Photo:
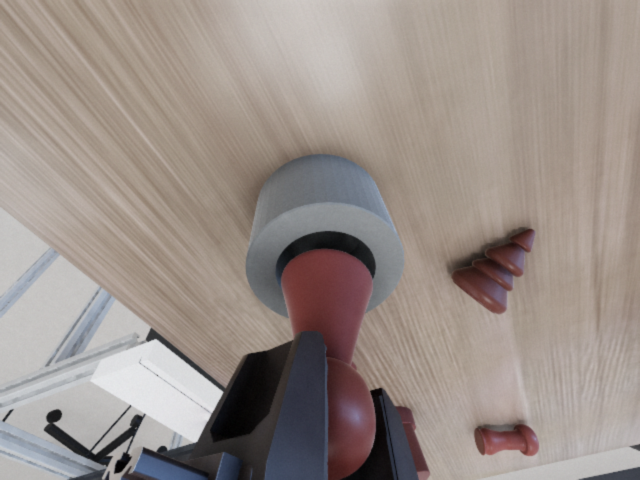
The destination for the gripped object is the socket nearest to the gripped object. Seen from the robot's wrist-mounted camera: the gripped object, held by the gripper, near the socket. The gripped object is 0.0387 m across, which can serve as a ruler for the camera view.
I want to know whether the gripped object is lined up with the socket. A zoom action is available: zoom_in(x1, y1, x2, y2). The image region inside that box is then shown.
zoom_in(250, 200, 430, 380)
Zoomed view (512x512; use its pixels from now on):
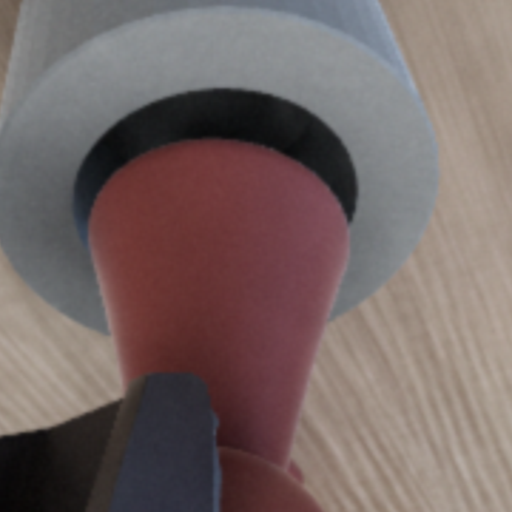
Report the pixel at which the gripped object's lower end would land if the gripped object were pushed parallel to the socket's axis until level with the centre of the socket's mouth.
(217, 217)
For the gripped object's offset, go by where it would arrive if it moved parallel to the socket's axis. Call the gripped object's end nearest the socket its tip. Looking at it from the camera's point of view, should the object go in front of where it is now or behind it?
front
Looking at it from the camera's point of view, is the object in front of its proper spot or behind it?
behind
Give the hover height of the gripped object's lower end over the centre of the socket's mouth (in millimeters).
3.2
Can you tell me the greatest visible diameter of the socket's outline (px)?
286
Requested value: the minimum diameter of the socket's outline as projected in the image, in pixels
214
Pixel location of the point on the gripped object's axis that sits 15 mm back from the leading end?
(212, 309)
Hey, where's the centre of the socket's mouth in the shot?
(215, 205)
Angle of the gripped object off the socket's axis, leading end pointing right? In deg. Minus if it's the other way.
8
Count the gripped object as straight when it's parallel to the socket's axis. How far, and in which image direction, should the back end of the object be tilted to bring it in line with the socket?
8° to the right
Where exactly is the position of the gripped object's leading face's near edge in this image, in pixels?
(207, 132)
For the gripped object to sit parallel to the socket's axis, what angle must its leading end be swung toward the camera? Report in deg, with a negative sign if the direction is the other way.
-1
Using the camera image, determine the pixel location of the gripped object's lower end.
(218, 231)
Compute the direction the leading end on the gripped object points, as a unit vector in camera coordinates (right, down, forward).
[0.07, -0.61, 0.79]
